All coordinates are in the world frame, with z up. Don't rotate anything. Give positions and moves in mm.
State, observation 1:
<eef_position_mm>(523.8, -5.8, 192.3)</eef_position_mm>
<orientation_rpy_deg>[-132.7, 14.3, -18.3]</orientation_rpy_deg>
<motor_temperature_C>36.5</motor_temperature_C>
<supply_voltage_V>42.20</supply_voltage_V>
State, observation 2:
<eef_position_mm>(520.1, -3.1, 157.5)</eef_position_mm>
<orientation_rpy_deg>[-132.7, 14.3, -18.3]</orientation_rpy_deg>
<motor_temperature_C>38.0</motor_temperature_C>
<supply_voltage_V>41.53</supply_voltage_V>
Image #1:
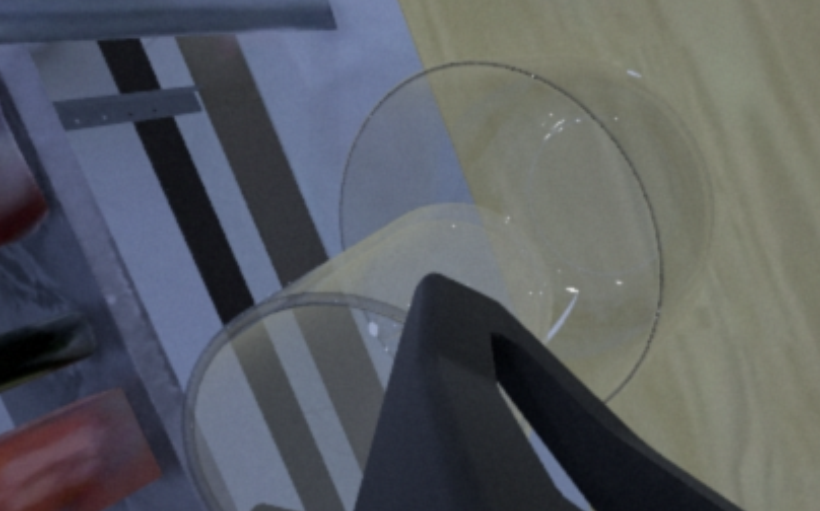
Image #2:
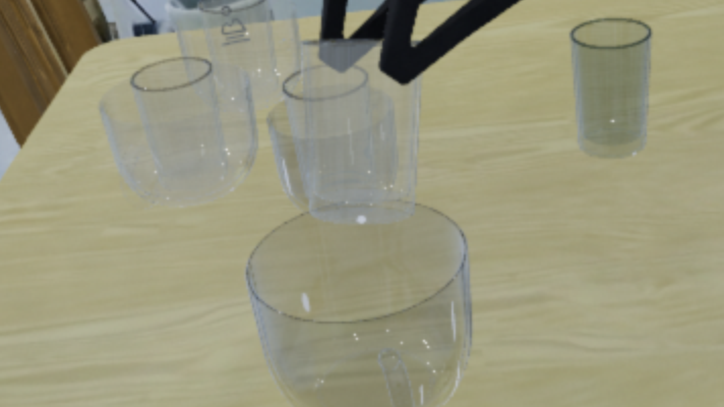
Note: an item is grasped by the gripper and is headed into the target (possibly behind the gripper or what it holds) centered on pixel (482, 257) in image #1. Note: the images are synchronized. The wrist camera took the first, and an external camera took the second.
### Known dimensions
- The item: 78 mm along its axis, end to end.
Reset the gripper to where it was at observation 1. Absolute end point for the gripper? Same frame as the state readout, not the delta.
(523.8, -5.8, 192.3)

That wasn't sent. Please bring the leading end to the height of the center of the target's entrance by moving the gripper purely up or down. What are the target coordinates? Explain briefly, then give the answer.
Now at (520.1, -3.1, 157.5)
Move by (0.0, 0.0, -18.9)
x: 520.1 + 0.0 = 520.1
y: -3.1 + 0.0 = -3.1
z: 157.5 - 18.9 = 138.6
So: (520.1, -3.1, 138.6)
